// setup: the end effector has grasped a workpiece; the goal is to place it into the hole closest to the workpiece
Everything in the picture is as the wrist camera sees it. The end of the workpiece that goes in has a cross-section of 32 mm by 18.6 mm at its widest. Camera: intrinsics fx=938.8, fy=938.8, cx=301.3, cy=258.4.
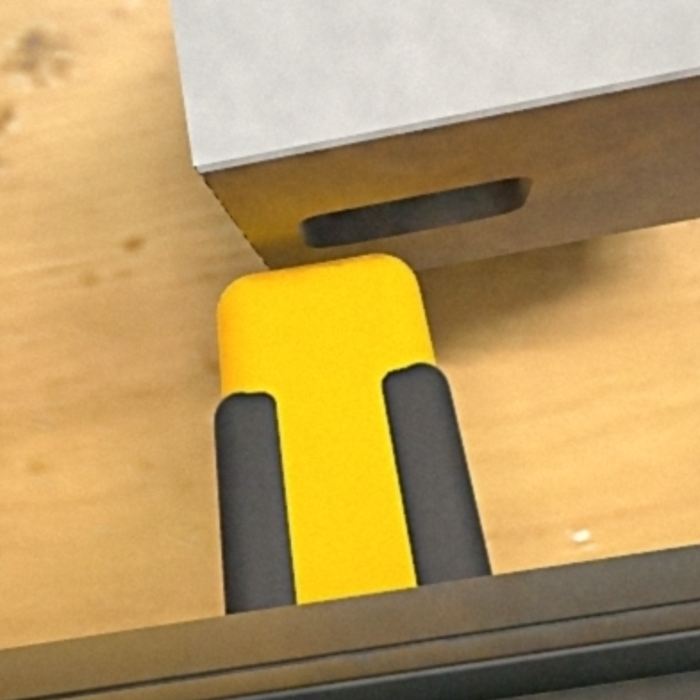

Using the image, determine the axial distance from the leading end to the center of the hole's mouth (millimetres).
5.3 mm
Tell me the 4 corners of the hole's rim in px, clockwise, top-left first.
[293, 219], [537, 172], [521, 212], [309, 252]
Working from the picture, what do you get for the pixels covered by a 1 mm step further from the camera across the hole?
1.8
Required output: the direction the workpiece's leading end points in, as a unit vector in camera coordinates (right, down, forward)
[-0.11, -0.80, 0.59]
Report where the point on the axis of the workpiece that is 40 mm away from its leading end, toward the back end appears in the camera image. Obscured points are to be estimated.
[352, 537]
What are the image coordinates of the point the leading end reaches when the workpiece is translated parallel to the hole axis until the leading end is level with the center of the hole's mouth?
[309, 249]
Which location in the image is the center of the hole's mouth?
[414, 215]
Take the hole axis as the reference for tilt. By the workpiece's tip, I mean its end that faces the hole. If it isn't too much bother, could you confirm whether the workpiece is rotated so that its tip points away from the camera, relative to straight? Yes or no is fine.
Yes
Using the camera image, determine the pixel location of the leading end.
[315, 282]
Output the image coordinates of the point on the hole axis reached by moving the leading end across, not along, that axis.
[421, 250]
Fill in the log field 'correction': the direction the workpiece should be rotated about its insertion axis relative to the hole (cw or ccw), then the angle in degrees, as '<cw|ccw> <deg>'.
ccw 2
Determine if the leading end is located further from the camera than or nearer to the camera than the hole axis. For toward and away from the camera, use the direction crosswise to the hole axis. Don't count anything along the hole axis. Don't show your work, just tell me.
further
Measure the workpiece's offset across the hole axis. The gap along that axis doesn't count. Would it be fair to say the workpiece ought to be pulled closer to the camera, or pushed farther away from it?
pulled
